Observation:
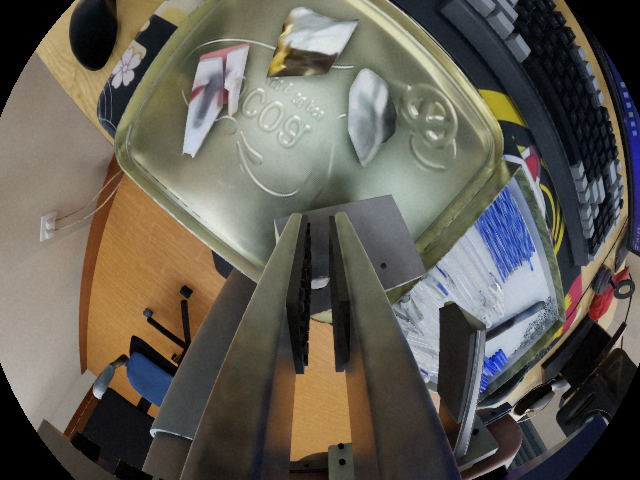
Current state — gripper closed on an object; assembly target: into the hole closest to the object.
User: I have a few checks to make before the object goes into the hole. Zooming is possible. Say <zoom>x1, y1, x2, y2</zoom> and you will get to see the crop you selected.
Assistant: <zoom>260, 250, 360, 350</zoom>
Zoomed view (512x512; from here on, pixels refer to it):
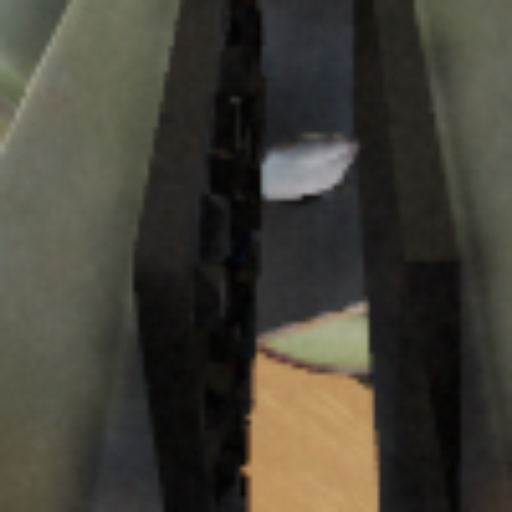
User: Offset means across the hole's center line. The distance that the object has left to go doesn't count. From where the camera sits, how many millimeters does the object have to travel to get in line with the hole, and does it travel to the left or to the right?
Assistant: 1 mm, to the right
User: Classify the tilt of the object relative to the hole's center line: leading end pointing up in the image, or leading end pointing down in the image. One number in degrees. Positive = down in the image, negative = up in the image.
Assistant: 0.1
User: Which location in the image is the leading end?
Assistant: (290, 188)
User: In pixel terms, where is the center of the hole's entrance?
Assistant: (302, 185)
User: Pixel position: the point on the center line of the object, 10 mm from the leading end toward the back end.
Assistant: (305, 163)
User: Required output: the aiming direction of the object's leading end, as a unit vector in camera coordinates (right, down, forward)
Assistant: [-0.12, 0.37, 0.92]
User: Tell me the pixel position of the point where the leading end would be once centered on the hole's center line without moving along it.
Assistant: (308, 177)
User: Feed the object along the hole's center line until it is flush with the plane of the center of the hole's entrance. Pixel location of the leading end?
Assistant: (285, 196)
